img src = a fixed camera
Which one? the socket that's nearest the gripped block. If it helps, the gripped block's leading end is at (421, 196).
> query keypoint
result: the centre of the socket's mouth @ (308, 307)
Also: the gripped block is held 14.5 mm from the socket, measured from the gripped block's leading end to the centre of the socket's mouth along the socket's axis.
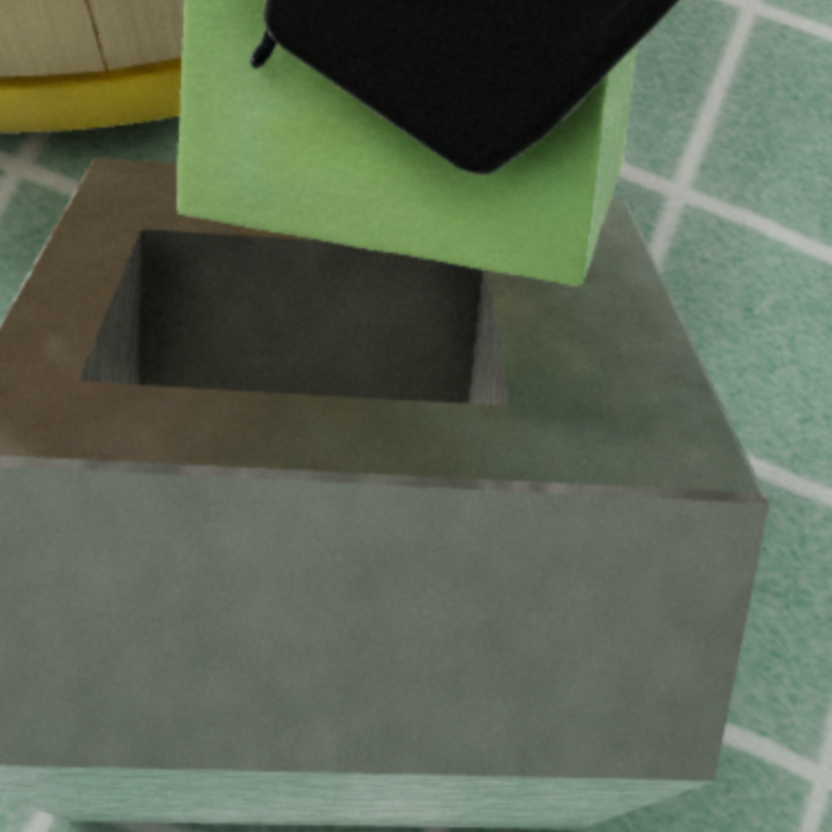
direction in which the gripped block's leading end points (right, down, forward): [-0.12, 0.93, 0.35]
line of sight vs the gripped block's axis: 72°
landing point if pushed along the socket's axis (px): (408, 338)

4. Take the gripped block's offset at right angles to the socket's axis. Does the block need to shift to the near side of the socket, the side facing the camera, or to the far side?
far

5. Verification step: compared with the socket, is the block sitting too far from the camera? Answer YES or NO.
NO

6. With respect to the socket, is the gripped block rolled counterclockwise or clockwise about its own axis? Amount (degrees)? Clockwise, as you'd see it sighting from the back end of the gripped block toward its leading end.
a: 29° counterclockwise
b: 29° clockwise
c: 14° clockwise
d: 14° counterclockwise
c

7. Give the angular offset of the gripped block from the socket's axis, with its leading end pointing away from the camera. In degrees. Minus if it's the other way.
-1

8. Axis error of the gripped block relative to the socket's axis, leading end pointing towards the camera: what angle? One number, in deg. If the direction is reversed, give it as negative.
1
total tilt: 1°
